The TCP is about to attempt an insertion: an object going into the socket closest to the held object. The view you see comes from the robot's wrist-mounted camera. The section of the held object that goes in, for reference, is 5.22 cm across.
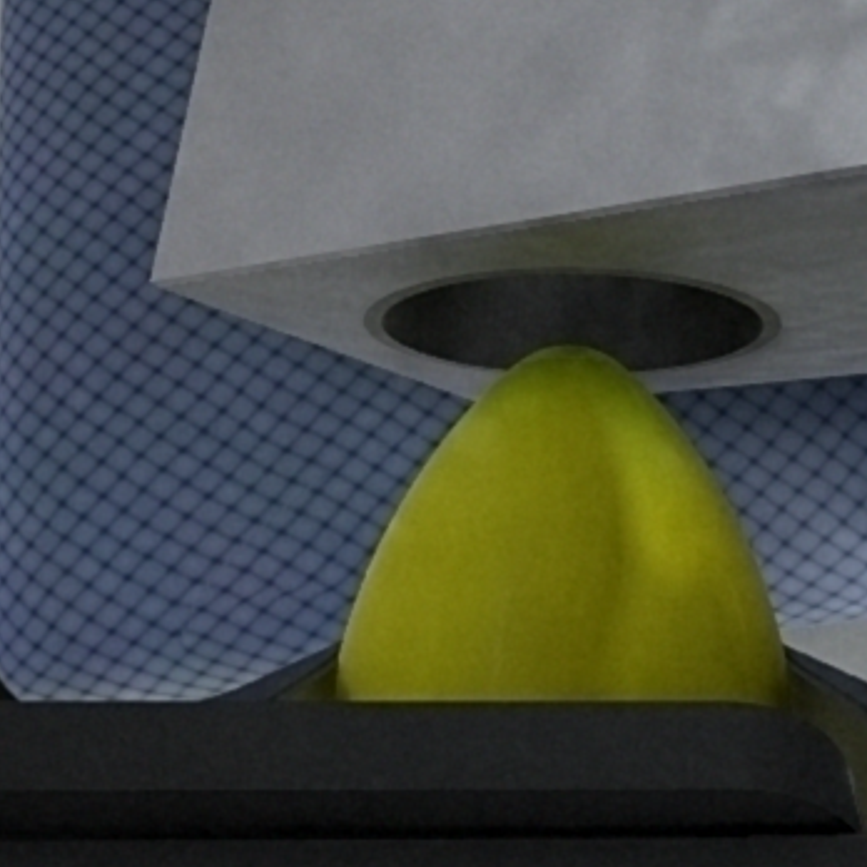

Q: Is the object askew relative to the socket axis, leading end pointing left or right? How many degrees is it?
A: 0°
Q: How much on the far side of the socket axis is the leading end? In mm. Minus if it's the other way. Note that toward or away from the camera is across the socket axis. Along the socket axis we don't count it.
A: -3.6
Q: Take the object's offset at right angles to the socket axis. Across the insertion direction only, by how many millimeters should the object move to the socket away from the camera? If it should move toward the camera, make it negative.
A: +3.6 mm
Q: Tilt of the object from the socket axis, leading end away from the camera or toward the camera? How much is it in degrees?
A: toward, 9°
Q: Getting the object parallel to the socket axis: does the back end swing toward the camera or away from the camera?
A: toward
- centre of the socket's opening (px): [573, 331]
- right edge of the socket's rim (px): [761, 333]
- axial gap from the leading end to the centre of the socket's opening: 2.8 mm
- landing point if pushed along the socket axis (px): [570, 324]
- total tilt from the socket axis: 9°
